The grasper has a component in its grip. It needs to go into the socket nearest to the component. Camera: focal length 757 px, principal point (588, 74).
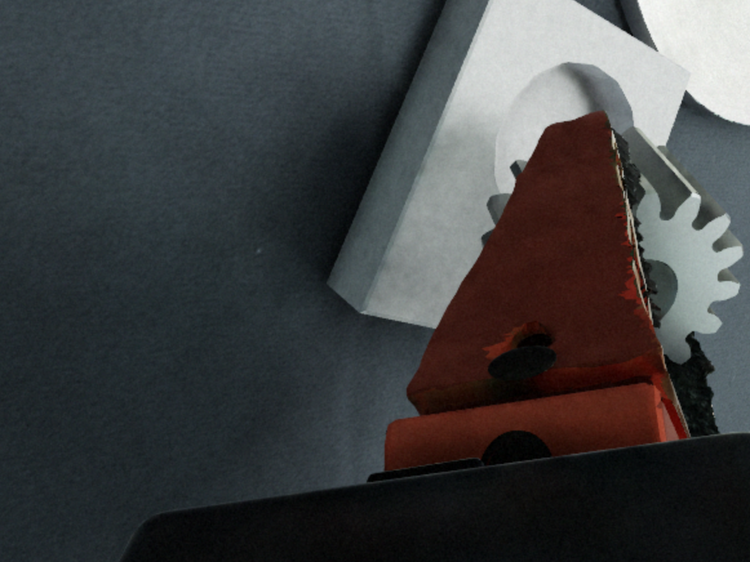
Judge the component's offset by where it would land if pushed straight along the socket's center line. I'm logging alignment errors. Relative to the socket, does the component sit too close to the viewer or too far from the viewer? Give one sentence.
It sits too close to the viewer.
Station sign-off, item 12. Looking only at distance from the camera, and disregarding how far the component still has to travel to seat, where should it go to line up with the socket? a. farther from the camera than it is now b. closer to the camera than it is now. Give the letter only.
a
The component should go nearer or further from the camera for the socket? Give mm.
Further, 15.3 mm.
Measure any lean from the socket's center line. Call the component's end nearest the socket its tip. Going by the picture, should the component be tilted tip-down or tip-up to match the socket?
tip-down
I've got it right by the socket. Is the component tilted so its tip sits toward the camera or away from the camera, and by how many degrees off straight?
Tip away from the camera, 10°
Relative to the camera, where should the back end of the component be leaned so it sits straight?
Away from the camera
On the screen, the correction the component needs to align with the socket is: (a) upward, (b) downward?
(a) upward
